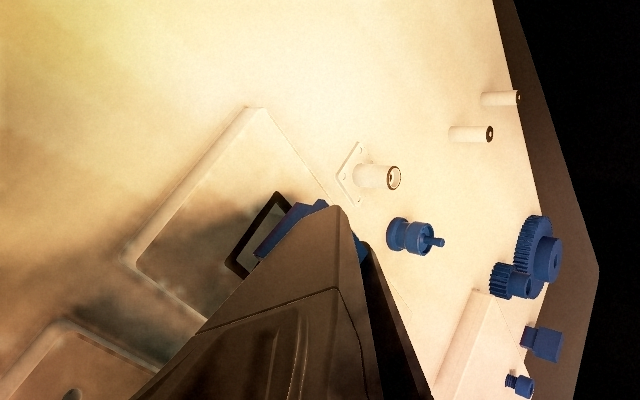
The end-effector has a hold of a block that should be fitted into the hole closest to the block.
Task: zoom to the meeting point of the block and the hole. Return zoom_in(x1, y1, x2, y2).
zoom_in(190, 150, 320, 280)
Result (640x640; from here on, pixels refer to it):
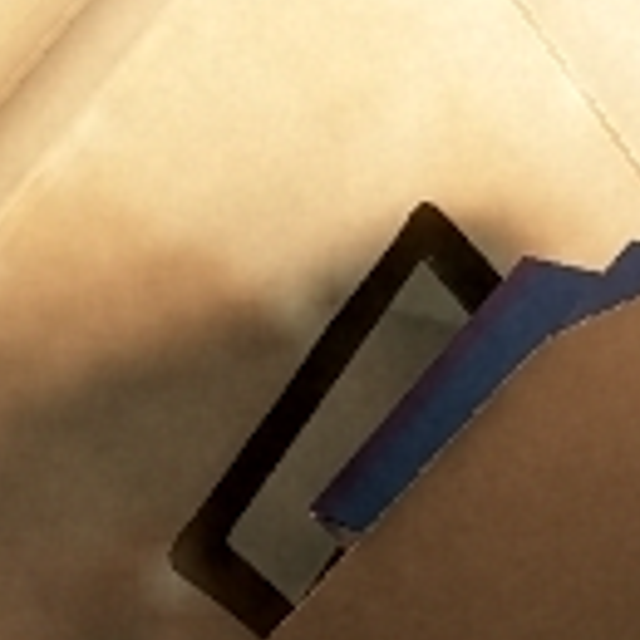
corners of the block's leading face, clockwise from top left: x=525, y=254, x=589, y=335, x=381, y=587, x=306, y=509
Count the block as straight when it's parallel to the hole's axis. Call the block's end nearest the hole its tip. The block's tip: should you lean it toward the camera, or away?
toward
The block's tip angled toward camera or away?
away
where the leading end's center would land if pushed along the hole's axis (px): x=398, y=404
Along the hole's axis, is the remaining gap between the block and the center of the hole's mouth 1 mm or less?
no
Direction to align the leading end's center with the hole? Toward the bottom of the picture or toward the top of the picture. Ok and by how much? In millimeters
down, 2 mm
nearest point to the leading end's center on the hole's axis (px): x=422, y=446
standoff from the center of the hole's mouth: 5 mm
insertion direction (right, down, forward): [-0.73, -0.11, 0.67]
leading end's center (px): x=454, y=418
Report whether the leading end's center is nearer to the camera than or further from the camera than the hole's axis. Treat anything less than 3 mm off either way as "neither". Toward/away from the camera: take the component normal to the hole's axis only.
neither
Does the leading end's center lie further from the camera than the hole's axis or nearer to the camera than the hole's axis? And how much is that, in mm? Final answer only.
further, 2 mm
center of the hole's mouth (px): x=366, y=431
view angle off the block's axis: 35°
